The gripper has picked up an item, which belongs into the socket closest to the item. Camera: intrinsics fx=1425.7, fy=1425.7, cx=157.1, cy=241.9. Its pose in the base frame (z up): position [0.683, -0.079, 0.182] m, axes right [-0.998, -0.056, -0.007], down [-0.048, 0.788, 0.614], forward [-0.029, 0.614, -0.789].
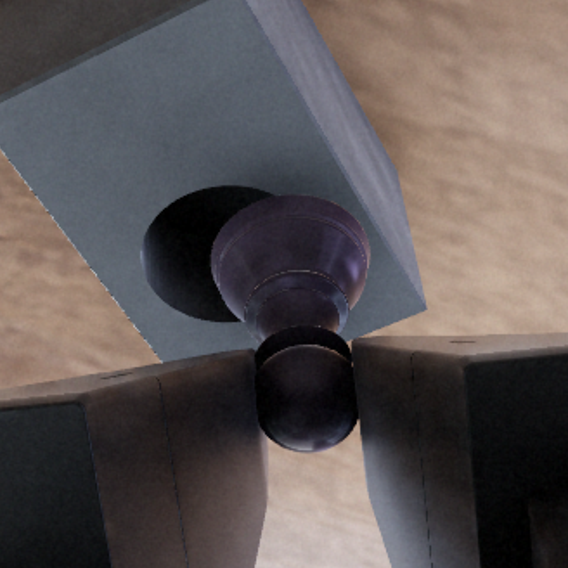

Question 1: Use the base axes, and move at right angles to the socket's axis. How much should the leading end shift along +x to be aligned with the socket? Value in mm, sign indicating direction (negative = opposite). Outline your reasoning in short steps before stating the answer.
Move right ≈ -7.9 mm, along [-0.99, -0.16, 0.00]
Move to the far side ≈ 4.7 mm, along [-0.16, 0.99, 0.00]
x: -7.9 × -0.99 + 4.7 × -0.16 = 7.1 mm
=> 7.1

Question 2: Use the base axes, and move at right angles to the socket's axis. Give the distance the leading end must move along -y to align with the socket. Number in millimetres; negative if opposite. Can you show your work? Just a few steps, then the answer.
Move right ≈ -7.9 mm, along [-0.99, -0.16, 0.00]
Move to the far side ≈ 4.7 mm, along [-0.16, 0.99, 0.00]
y: -7.9 × -0.16 + 4.7 × 0.99 = 5.9 mm
=> -5.9

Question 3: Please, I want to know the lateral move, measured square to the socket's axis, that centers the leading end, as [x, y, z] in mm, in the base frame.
[7.1, 5.9, 0.0]

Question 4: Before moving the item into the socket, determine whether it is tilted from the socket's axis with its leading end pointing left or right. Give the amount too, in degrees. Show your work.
Leading end at (289, 257)
30 mm back along its center line: (310, 426)
If it were straight, that would be at (308, 427)
The difference has a component of 2.3 px right
At about 9.15 px/mm, that's 2.3 / 9.15 = 0.3 mm
Its tail end leans asin(0.3 / 30) = 1° that way, so its leading end points left
=> 1° left

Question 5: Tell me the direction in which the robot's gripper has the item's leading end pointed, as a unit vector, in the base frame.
[0.01, 0.01, -1.00]

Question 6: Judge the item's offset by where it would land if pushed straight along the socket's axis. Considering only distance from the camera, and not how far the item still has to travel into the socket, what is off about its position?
It is too close to the camera

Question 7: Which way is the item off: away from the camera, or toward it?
toward

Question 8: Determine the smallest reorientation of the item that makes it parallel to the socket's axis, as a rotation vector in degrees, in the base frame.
[-1, 0, 0]

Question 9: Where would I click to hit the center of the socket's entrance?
(228, 256)

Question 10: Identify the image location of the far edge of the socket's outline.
(234, 322)

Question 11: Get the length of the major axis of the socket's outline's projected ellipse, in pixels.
175

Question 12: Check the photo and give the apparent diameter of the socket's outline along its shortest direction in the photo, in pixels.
136

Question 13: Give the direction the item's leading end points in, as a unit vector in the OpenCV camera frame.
[0.00, -0.61, 0.80]

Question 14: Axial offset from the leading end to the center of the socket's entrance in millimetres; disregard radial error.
7.1 mm

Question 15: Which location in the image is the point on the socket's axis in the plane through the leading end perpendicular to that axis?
(230, 291)

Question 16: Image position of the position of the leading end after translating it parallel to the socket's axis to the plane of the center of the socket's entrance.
(286, 223)

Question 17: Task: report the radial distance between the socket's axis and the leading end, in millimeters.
9.2
